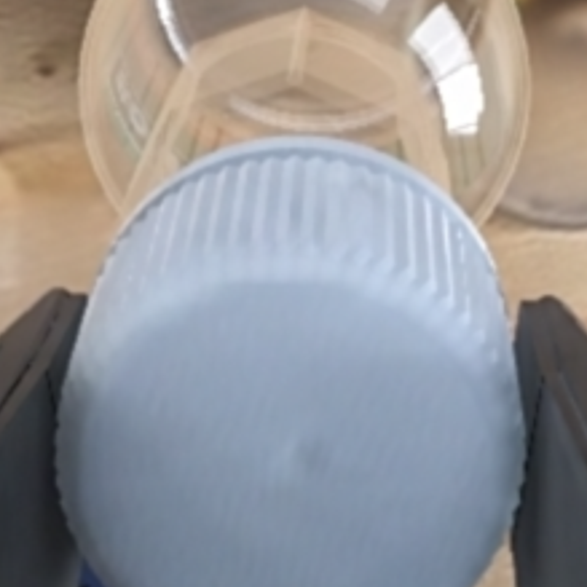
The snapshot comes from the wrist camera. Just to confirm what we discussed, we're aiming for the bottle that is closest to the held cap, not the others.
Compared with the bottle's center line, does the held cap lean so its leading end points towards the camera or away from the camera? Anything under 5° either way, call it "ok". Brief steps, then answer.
If it were straight, the held cap would be seen about 23° from end-on
It's seen about 23° from end-on
Its rear end leans 23 - 23 = 0°
Final answer: ok
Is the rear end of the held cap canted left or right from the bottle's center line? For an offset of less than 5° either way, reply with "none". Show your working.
Leading end at [299, 332]
20 mm back along its center line: [290, 451]
If it were straight, that would be at [289, 449]
The difference has a component of 0.4 px right
At about 14.96 px/mm, that's 0.4 / 14.96 = 0.0 mm
Its rear end leans asin(0.0 / 20) = 0° that way
Final answer: none
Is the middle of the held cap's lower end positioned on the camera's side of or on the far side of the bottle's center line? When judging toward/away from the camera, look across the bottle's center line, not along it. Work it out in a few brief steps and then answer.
Leading end at [299, 332], bottle at [285, 231]
Gap along the axis ≈ 6.0 mm
Pushed straight on, it lands at [301, 303]
Its miss has a component of 70.3 px away from the camera
Scale that way ≈ 11.87 px/mm
Offset = 70.3 / 11.87 = 5.9 mm
Final answer: Far side
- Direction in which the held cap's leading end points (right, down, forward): [0.00, -0.26, 0.96]
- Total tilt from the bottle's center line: 0°
